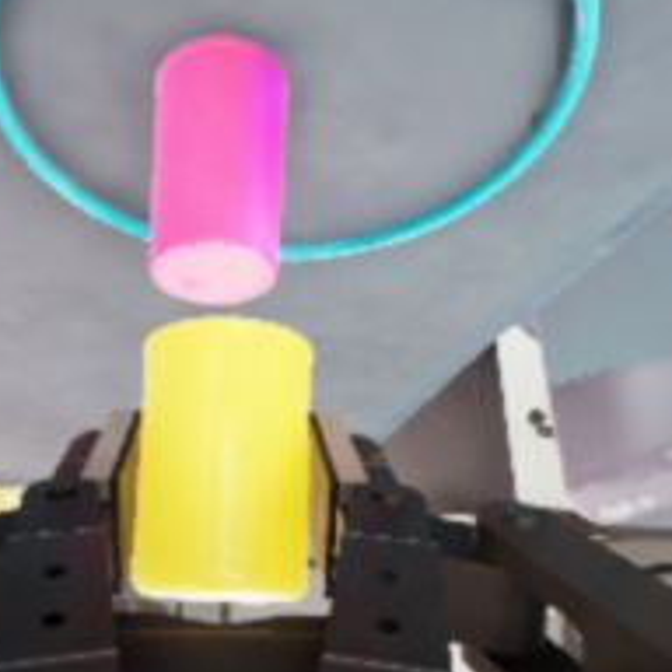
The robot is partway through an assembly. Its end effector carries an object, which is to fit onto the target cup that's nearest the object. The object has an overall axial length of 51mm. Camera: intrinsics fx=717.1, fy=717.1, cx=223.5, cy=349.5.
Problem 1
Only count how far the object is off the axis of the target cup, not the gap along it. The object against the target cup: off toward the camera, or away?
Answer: away
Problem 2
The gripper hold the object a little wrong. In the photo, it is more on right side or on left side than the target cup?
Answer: Right side
